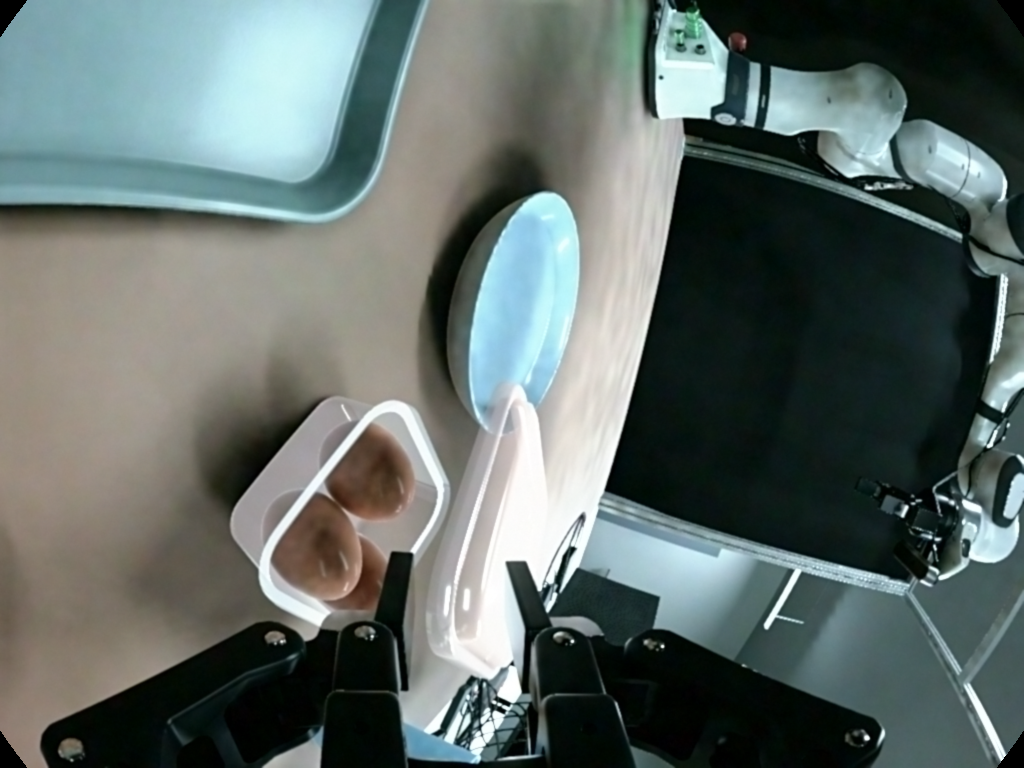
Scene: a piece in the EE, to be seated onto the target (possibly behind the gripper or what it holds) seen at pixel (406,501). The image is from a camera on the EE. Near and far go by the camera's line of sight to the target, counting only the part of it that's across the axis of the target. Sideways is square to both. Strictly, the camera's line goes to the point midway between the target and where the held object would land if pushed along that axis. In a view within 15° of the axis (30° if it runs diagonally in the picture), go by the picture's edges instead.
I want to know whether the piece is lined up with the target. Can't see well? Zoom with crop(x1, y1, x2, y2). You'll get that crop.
crop(270, 328, 710, 768)
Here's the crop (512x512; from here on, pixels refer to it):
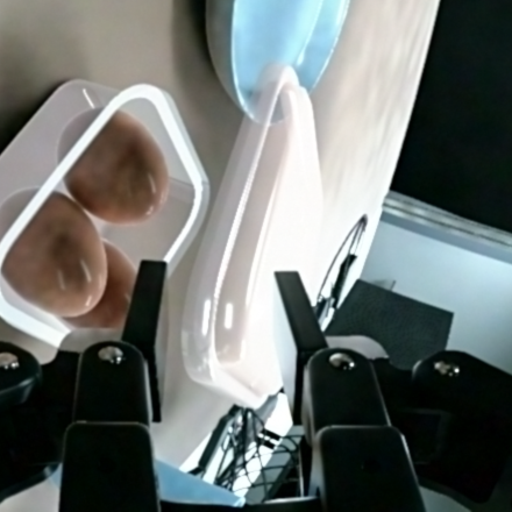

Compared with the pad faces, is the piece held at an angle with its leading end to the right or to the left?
Left

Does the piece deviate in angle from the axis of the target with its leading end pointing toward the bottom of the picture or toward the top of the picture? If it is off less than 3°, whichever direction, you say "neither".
Down

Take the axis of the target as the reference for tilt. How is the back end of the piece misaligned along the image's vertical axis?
Tilted up

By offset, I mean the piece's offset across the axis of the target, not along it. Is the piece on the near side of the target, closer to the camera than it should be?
No

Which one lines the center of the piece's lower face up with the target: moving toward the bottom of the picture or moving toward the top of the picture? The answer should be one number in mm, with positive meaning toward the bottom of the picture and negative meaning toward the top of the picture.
-0.2

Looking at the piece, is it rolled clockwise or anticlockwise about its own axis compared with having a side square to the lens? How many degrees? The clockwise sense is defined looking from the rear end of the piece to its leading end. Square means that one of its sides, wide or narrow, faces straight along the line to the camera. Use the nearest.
Clockwise, 22°

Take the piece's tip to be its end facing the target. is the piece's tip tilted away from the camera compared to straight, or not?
no

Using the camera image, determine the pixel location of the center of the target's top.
(158, 201)

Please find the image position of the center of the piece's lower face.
(260, 250)

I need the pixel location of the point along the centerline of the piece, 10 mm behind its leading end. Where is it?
(289, 255)

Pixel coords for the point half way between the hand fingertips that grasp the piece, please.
(220, 301)

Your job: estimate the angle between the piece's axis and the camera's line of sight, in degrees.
76°

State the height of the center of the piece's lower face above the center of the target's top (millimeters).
41.5 mm

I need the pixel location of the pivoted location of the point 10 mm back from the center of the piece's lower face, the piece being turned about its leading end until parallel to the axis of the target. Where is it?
(286, 262)

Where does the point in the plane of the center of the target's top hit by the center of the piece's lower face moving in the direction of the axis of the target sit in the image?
(160, 203)

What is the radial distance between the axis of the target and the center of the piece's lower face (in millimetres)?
2.1 mm
